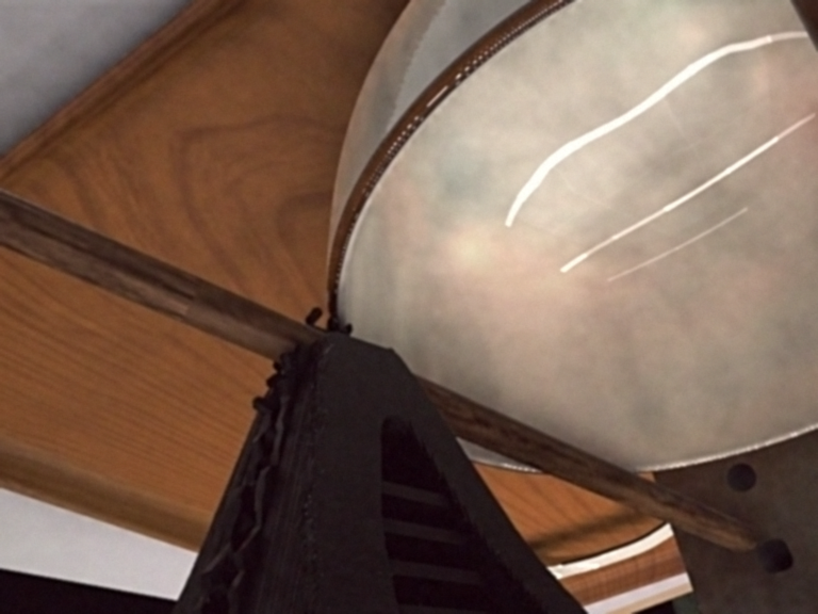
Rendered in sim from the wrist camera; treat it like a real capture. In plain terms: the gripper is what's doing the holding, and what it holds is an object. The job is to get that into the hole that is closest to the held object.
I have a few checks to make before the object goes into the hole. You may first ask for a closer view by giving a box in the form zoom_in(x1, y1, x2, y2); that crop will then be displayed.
zoom_in(658, 454, 818, 614)
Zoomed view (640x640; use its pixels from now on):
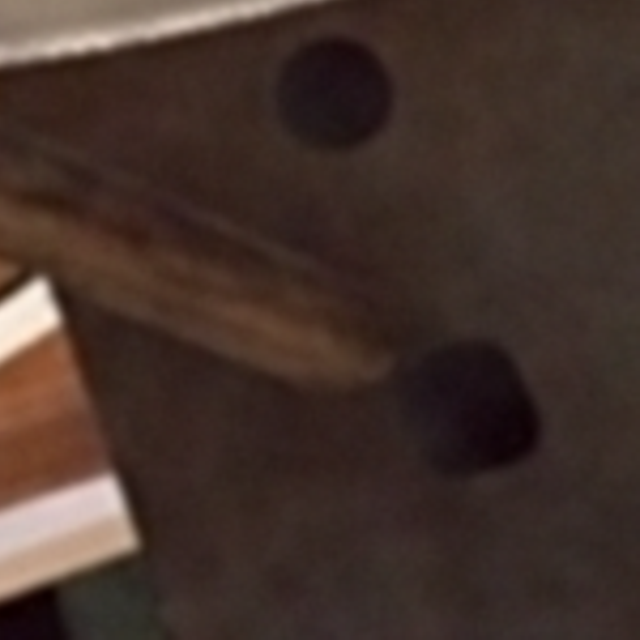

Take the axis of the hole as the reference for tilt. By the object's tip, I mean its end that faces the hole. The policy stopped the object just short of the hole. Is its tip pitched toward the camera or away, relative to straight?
Its tip is pitched toward the camera.

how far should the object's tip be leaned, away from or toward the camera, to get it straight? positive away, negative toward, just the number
+2.3°

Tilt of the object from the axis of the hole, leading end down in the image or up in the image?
Up

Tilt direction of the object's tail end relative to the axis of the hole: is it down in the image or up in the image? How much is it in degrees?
Down, 2.8 degrees

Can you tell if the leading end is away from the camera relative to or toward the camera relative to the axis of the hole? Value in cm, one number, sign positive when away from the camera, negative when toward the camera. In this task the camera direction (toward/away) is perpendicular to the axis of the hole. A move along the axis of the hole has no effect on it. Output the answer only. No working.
0.5

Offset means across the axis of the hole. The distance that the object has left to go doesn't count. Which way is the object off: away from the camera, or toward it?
away

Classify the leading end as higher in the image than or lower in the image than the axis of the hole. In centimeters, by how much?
0.0 cm
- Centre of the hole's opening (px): x=466, y=408
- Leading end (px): x=346, y=340
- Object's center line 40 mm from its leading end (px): x=16, y=198
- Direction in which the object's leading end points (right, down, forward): [0.70, 0.37, 0.61]
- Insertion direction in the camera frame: [0.66, 0.40, 0.64]
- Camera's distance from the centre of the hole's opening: 21.7 cm
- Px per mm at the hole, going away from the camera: 17.7
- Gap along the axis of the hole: 0.8 cm
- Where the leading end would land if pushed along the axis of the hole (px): x=392, y=366
